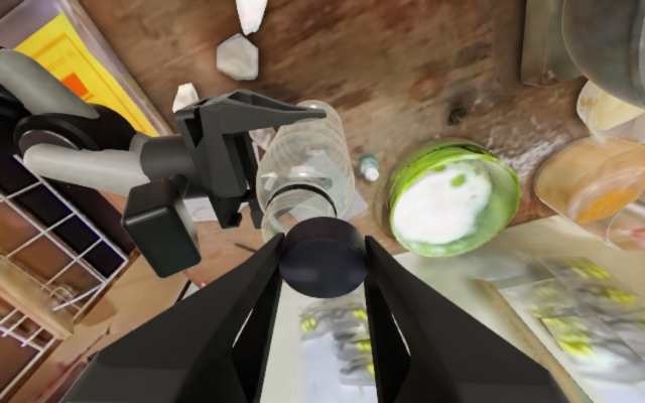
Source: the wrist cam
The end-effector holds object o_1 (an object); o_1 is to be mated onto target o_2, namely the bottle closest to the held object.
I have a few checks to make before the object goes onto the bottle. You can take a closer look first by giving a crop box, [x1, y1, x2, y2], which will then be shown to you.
[250, 120, 460, 330]
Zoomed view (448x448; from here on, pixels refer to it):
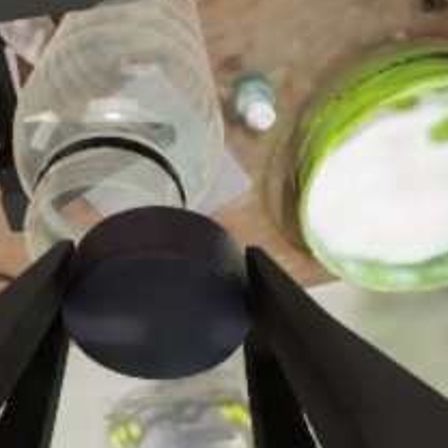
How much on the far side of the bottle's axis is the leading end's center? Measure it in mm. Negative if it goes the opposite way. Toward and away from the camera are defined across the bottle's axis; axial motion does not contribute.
+2.2
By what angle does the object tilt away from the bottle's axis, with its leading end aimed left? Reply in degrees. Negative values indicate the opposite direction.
-1
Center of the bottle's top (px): (104, 245)
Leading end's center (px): (158, 275)
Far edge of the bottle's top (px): (102, 301)
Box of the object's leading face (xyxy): [71, 205, 246, 332]
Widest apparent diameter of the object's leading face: 175 px
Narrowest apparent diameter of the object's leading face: 127 px
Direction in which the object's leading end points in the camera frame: [0.02, -0.54, 0.84]
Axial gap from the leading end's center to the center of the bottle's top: 6.2 mm
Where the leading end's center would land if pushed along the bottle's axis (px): (158, 256)
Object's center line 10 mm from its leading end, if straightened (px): (158, 309)
